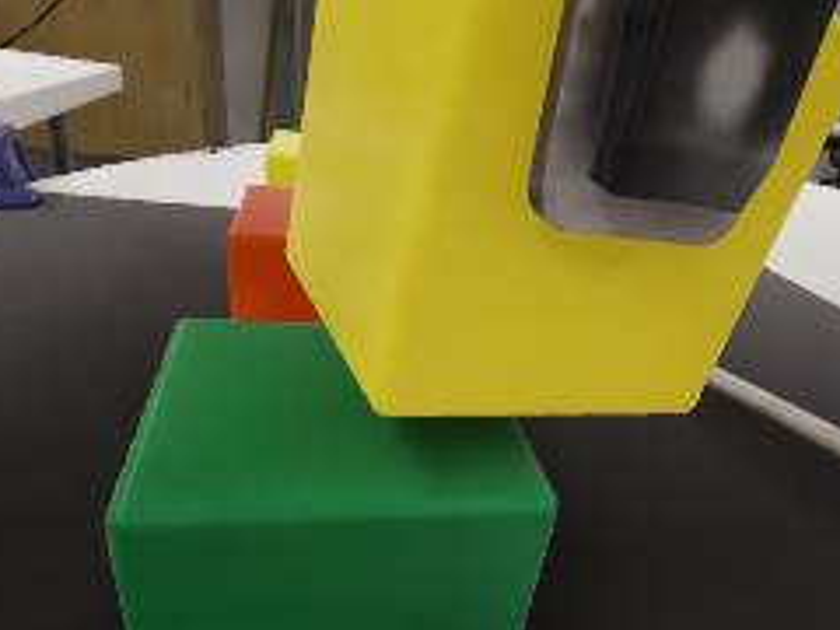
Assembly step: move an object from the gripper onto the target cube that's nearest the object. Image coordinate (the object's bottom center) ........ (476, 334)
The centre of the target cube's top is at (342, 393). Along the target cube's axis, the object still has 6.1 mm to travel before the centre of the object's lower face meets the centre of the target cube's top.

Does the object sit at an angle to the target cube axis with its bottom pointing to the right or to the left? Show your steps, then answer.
Bottom at (476, 334)
30 mm back along its center line: (534, 131)
If it were straight, that would be at (511, 127)
The difference has a component of 24.4 px to the right
At about 7.5 px/mm, that's 24.4 / 7.5 = 3.3 mm
Its upper end leans asin(3.3 / 30) = 6° that way, so its bottom points to the left
Final answer: Left
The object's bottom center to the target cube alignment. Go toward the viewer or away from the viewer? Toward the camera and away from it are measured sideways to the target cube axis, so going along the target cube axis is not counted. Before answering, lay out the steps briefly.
Bottom at (476, 334), target cube at (342, 393)
Gap along the axis ≈ 6.1 mm
Pushed straight on, it lands at (471, 369)
Its miss has a component of 39.2 px away from the viewer
Scale that way ≈ 3.19 px/mm
Offset = 39.2 / 3.19 = 12.3 mm
Final answer: Toward
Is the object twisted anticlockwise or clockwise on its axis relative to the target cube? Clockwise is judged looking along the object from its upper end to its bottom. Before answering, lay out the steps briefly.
Across its bottom, its midline runs from (318, 325) to (599, 342)
Matched to the target cube, that would run from (313, 309) to (614, 356)
So it's rolled about 12° anticlockwise
Final answer: Anticlockwise
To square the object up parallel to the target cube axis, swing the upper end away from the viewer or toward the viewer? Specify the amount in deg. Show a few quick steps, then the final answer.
If it were straight, the object would be seen about 66° from end-on
It's seen about 69° from end-on
Its upper end leans 69 - 66 = 3° away from the viewer, so its bottom points toward the viewer
Final answer: Toward, 3 deg
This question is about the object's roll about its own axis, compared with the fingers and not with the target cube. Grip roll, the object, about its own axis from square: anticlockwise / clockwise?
Anticlockwise
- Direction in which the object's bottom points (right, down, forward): [-0.26, 0.85, 0.47]
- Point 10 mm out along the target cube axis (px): (345, 328)
